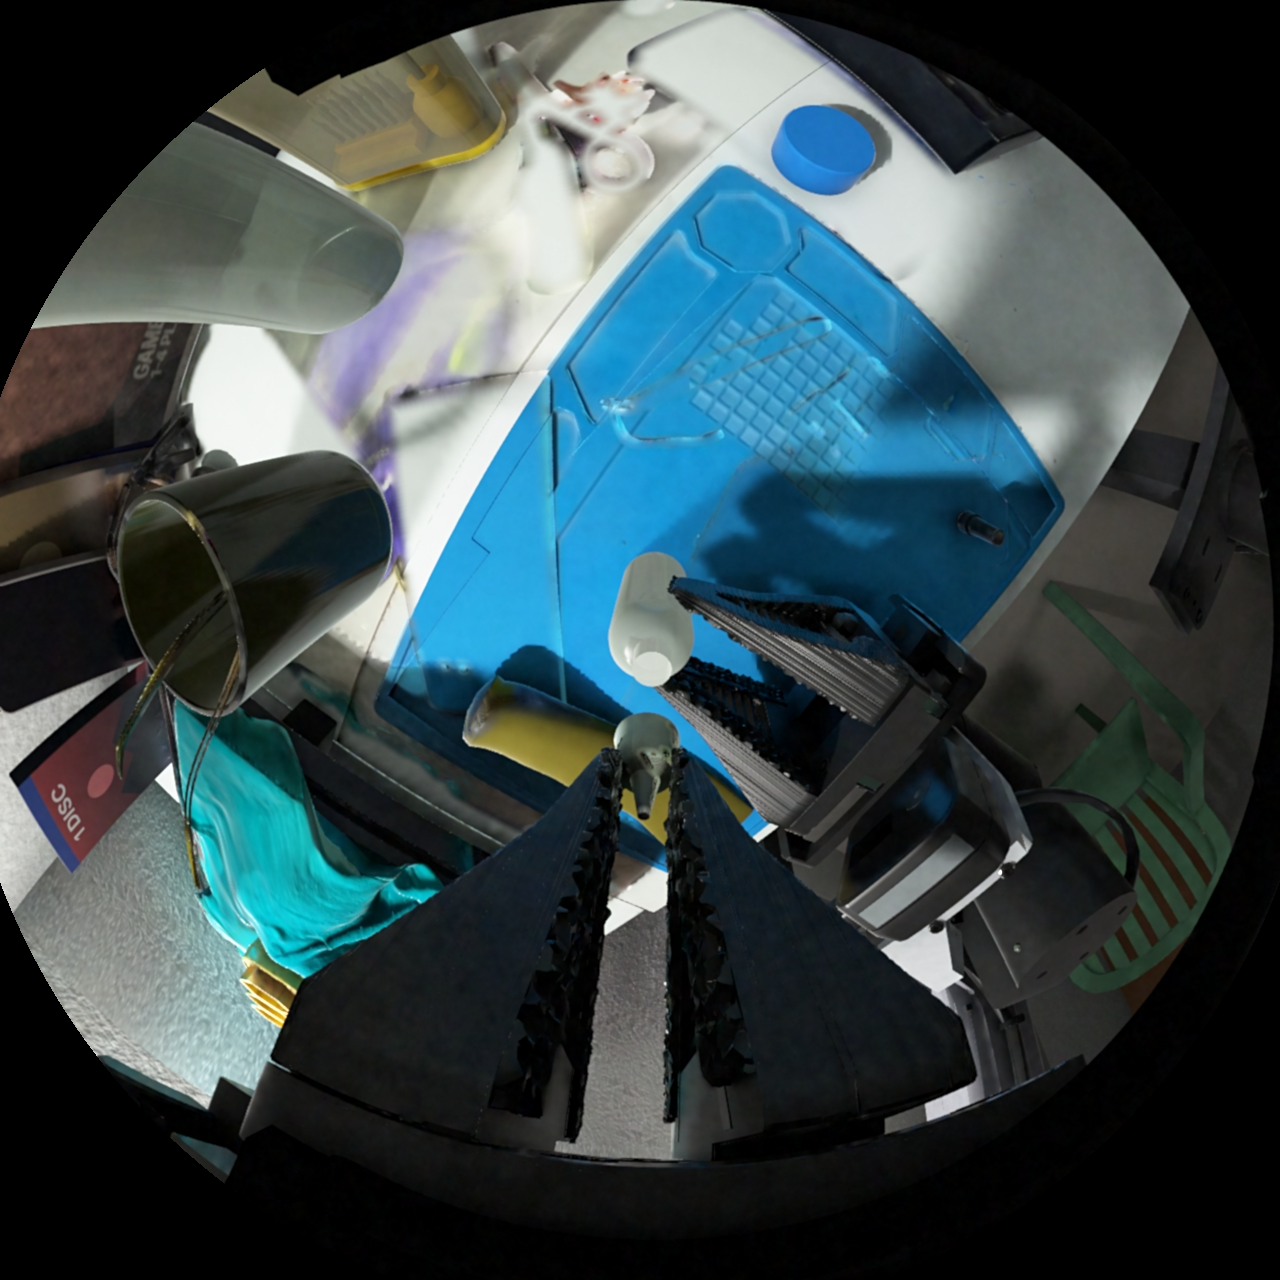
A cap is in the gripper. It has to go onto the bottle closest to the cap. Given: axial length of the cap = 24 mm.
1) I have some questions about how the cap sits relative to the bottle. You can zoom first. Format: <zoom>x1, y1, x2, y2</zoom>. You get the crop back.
<zoom>540, 630, 820, 910</zoom>
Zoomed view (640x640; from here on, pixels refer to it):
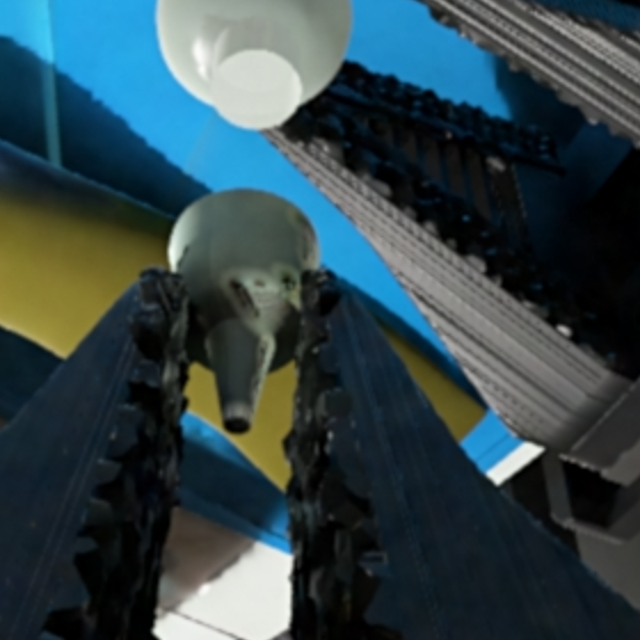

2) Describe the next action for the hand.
Move the cap 2.9 mm to the near side. Then guide it straight on.

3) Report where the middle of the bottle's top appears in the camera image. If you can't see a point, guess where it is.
[255, 90]

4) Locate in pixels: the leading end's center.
[245, 247]

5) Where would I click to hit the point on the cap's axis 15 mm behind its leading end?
[239, 352]

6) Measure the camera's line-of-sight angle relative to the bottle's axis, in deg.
29

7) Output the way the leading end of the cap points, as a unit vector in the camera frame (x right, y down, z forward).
[0.05, -0.45, 0.89]

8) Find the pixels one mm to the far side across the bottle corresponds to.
7.3

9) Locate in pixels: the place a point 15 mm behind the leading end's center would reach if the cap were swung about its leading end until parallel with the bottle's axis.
[240, 350]

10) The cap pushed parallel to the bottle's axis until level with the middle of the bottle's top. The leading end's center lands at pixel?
[252, 111]
